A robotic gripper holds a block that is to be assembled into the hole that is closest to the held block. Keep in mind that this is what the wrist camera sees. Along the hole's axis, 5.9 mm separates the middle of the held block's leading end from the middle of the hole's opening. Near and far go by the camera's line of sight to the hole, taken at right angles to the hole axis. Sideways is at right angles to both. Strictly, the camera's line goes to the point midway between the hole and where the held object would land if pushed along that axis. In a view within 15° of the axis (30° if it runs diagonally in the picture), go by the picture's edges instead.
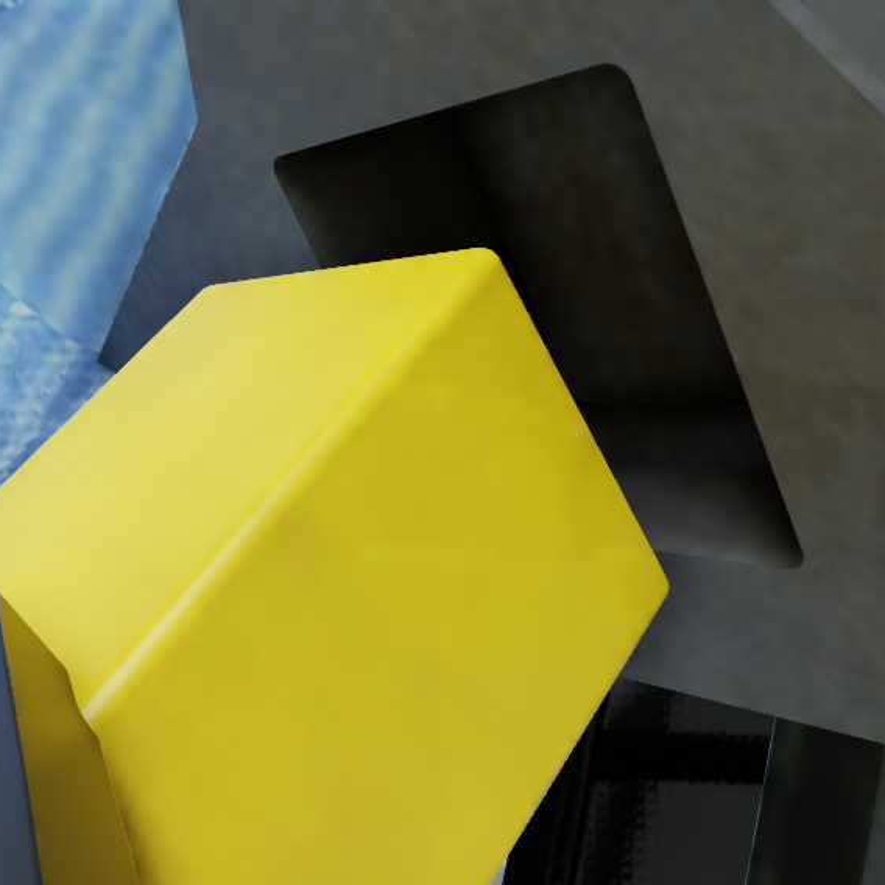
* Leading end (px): [429, 425]
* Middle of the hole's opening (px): [511, 345]
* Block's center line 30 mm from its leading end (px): [139, 782]
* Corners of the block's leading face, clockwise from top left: [205, 279], [498, 236], [680, 587], [384, 549]
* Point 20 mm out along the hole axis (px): [299, 523]
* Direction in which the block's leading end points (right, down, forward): [0.59, -0.67, 0.46]
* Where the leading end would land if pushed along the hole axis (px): [485, 377]
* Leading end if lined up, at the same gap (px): [454, 393]
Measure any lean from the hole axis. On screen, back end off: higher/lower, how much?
Lower, 9°
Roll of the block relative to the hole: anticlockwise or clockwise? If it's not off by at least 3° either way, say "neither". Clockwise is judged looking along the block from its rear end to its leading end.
neither
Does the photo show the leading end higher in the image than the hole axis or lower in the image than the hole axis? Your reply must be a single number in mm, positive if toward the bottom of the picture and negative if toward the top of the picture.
+1
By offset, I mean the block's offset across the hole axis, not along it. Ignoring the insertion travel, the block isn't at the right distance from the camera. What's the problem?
It's too far from the camera.
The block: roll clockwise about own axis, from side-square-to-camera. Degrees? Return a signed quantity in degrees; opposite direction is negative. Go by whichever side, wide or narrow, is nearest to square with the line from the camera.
+34
